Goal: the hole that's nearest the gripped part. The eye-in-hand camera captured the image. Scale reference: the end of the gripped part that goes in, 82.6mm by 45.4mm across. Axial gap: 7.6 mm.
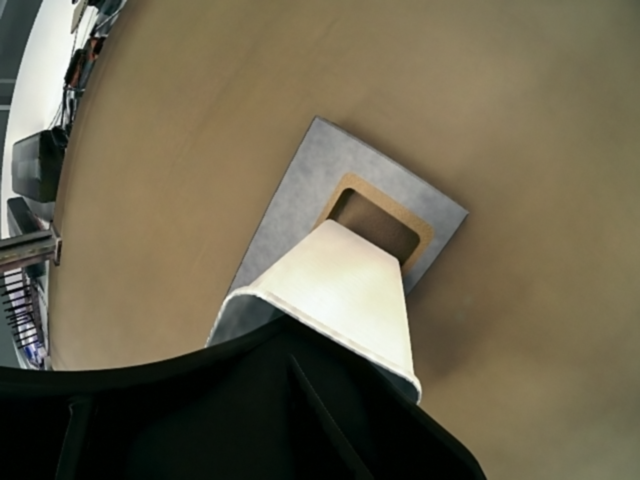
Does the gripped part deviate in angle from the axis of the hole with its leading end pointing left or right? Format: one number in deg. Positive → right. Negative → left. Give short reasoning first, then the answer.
Leading end at (326, 298)
30 mm back along its center line: (313, 326)
If it were straight, that would be at (302, 320)
The difference has a component of 10.9 px right
At about 1.95 px/mm, that's 10.9 / 1.95 = 5.6 mm
Its back end leans asin(5.6 / 30) = 11° that way, so its leading end points left
=> -11
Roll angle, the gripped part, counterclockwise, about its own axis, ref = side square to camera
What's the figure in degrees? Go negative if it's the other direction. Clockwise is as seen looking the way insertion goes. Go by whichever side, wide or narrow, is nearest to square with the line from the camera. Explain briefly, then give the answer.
Across its leading end, its midline runs from (292, 277) to (360, 317)
Square to the camera, that would run from (290, 282) to (362, 313)
So it's rolled about 8° clockwise
=> -8
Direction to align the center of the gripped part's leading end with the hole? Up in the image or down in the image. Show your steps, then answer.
Leading end at (326, 298), hole at (342, 274)
Gap along the axis ≈ 7.6 mm
Pushed straight in, it lands at (331, 293)
Its miss has a component of 21.0 px down in the image
Scale that way ≈ 1.65 px/mm
Offset = 21.0 / 1.65 = 12.7 mm
=> Up
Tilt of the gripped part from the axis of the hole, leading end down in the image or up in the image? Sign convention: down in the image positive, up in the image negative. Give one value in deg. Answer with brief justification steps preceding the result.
Leading end at (326, 298)
30 mm back along its center line: (313, 326)
If it were straight, that would be at (302, 320)
The difference has a component of 5.1 px down in the image
At about 1.86 px/mm, that's 5.1 / 1.86 = 2.7 mm
Its back end leans asin(2.7 / 30) = 5° that way, so its leading end points up in the image
=> -5
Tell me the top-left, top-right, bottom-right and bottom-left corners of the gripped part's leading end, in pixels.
(327, 215), (401, 260), (325, 362), (264, 326)
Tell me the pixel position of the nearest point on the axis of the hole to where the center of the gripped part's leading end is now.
(337, 278)
